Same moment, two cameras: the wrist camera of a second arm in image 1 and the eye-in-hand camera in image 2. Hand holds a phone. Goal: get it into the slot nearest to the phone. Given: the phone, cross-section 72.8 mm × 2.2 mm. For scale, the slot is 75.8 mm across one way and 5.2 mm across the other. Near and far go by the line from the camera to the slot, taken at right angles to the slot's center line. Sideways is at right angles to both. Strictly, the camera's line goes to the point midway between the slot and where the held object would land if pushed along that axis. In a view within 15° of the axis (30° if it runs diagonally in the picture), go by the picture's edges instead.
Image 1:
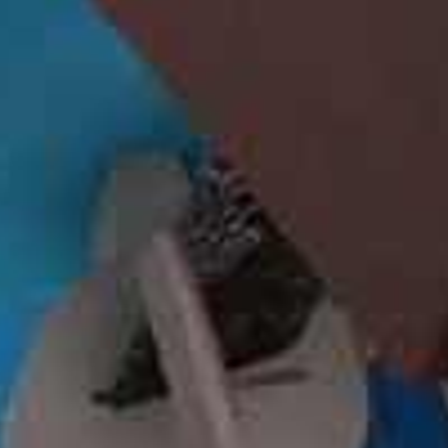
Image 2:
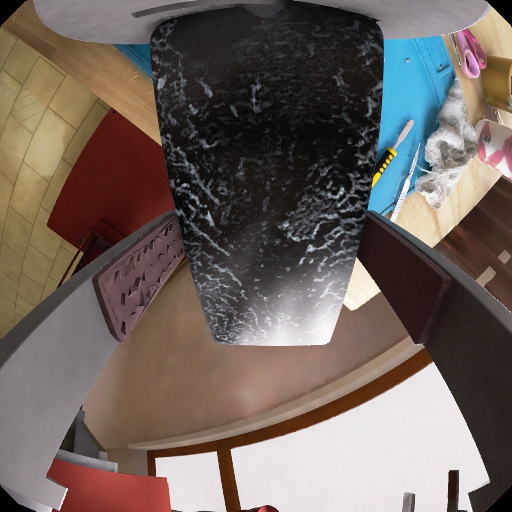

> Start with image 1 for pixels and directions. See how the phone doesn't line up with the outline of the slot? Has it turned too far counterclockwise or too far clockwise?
counterclockwise
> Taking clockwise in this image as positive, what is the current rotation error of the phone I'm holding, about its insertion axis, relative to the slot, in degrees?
-13°
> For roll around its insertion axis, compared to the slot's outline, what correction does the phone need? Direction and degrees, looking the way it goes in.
Clockwise 13°
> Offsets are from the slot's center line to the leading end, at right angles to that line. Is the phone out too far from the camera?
Yes
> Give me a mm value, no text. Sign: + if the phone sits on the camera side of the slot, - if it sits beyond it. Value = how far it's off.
-1.5
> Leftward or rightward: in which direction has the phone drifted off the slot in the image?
Leftward
